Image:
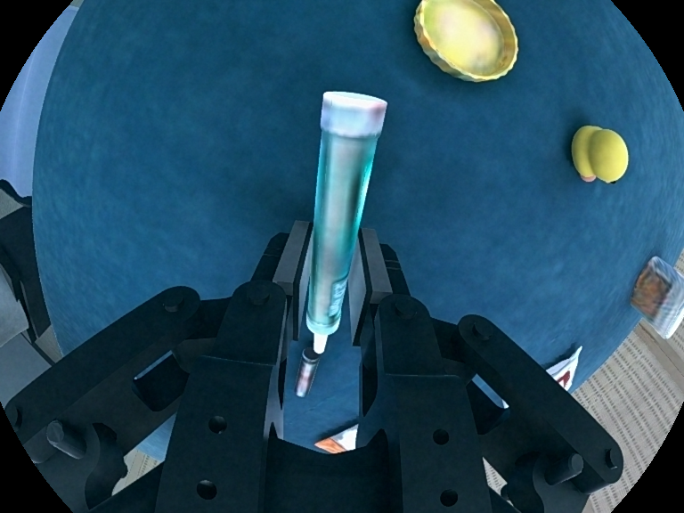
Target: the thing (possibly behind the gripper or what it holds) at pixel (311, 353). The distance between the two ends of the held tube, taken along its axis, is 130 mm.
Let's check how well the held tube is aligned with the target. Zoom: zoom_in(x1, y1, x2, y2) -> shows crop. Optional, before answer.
zoom_in(270, 300, 370, 400)
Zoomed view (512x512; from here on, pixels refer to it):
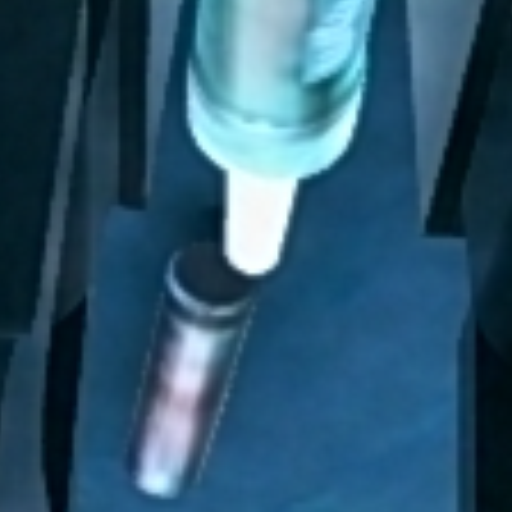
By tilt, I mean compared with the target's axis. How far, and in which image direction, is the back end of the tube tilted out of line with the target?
4° to the left
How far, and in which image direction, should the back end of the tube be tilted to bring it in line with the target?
4° to the right
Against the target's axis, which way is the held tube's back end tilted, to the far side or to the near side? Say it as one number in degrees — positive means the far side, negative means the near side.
-17
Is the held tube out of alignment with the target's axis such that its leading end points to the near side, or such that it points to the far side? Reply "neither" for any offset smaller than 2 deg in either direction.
far side
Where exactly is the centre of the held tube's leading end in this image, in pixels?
(252, 250)
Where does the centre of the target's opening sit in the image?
(215, 273)
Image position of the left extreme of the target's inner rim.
(176, 262)
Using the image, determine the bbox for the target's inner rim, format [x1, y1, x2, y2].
[176, 244, 254, 303]
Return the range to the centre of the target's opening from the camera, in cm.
15.7 cm
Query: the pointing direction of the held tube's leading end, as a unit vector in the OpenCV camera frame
[-0.13, 0.72, 0.68]
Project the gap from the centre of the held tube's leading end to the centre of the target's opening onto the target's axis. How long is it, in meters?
0.0055 m
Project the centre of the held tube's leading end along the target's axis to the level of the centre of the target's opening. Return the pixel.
(243, 279)
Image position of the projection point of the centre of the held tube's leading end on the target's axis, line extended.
(223, 243)
